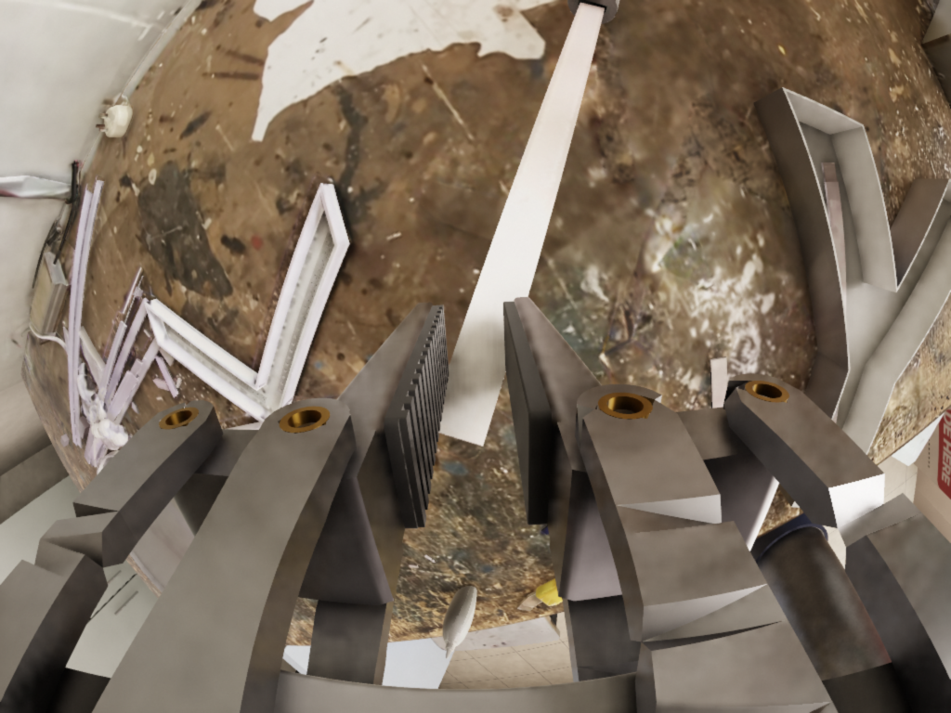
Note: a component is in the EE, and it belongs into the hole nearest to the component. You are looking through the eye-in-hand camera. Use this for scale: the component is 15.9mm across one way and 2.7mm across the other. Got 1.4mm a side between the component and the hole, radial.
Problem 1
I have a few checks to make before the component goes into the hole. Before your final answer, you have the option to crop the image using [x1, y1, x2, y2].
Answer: [550, 0, 650, 100]
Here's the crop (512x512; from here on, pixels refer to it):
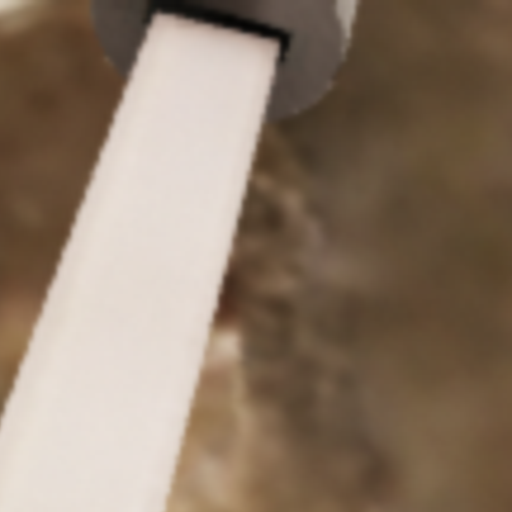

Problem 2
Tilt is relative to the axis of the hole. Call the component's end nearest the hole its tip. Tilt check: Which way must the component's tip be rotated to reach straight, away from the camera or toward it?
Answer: The tip must be rotated 8° toward the camera.

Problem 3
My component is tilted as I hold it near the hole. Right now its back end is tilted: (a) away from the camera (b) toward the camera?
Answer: b
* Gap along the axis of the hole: 2.2 mm
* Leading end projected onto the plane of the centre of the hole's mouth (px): (218, 28)
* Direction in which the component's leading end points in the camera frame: [0.30, -0.91, 0.28]
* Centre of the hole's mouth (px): (217, 27)
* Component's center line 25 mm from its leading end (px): (194, 104)

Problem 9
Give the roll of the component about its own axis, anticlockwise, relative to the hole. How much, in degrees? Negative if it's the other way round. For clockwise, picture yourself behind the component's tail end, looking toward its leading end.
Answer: 2
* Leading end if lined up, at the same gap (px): (214, 35)
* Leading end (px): (216, 35)
